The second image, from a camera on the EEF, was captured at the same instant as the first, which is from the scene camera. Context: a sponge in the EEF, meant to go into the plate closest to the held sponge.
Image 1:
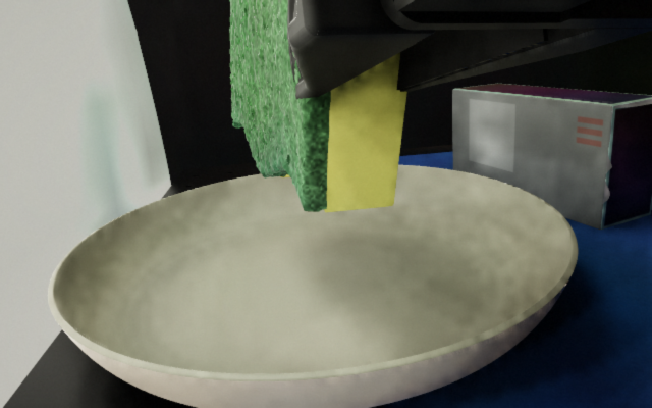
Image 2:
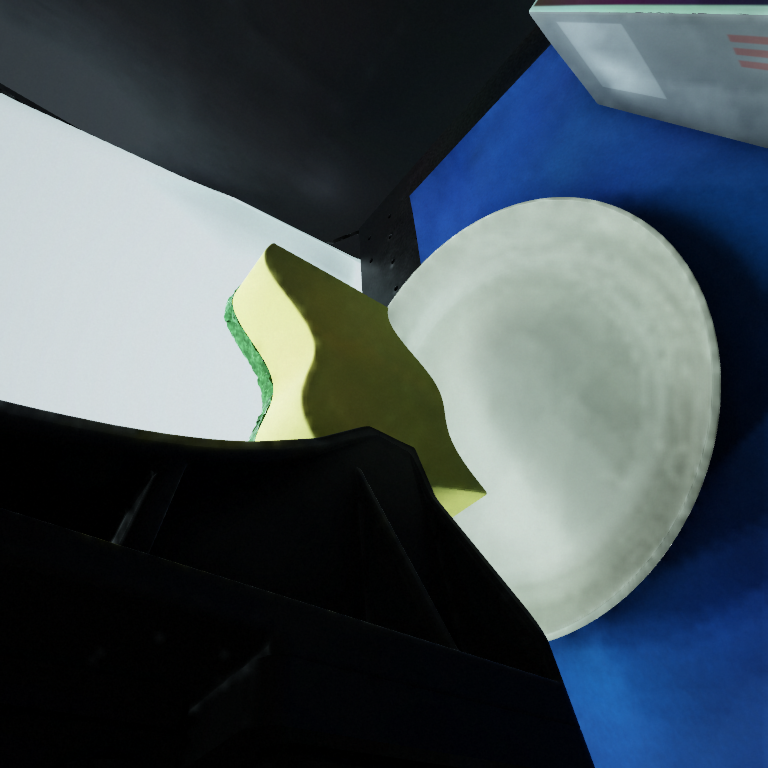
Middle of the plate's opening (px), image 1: (311, 227)
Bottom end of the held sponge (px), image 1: (297, 173)
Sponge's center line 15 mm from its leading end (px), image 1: (297, 134)
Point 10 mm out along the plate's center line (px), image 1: (309, 204)
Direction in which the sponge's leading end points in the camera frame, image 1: [-0.04, 0.92, 0.38]
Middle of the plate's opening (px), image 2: (457, 399)
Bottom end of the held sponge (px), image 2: (413, 406)
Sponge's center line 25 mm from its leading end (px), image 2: (372, 391)
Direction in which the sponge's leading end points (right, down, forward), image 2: [0.69, 0.26, 0.67]
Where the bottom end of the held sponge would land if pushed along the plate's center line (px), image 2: (454, 420)
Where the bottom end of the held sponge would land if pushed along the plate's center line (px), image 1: (303, 236)
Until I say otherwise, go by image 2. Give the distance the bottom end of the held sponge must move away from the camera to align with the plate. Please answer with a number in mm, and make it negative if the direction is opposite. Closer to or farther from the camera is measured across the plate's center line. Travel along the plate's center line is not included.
+3.0
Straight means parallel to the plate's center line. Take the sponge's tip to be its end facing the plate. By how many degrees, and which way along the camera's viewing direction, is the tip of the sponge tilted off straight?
8° away from the camera
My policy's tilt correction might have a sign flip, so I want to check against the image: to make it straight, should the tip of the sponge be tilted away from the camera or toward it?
The tip should be tilted toward the camera.
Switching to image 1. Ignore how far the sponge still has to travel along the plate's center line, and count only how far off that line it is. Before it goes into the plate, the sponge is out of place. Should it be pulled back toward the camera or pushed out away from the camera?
Pushed out
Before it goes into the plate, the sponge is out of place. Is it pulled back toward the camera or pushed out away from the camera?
Pulled back
